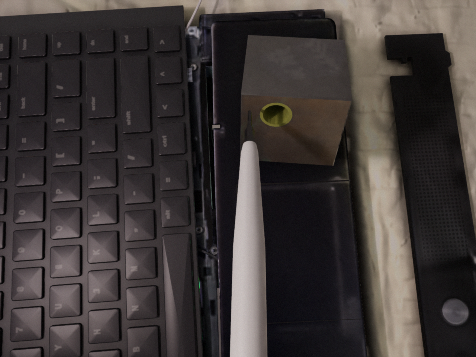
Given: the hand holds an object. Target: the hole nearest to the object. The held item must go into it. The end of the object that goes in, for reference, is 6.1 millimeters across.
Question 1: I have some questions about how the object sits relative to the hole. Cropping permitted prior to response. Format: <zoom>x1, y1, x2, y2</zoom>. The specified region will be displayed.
<zoom>170, 40, 300, 170</zoom>
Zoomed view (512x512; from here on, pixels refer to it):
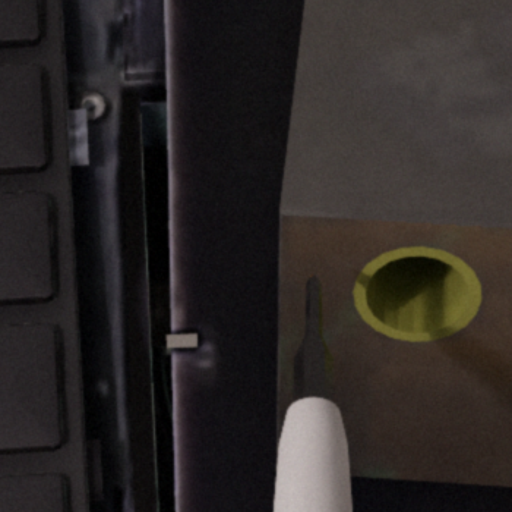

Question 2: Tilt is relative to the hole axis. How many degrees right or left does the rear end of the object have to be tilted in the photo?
4° left.

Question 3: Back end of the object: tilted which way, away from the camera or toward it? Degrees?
Away from the camera, 3°

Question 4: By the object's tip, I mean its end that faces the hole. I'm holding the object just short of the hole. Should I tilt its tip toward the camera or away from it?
Away from the camera.
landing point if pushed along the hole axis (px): [316, 245]
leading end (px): [314, 272]

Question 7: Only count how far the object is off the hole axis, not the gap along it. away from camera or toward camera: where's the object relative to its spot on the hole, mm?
toward camera, 6.2 mm

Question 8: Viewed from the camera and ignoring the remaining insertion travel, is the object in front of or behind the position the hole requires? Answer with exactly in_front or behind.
in_front
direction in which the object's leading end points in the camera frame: [0.02, -0.81, 0.58]
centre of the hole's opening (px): [417, 295]
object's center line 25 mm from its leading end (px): [313, 461]
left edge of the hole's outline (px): [365, 292]
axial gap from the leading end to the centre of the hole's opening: 4.1 mm
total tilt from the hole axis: 5°
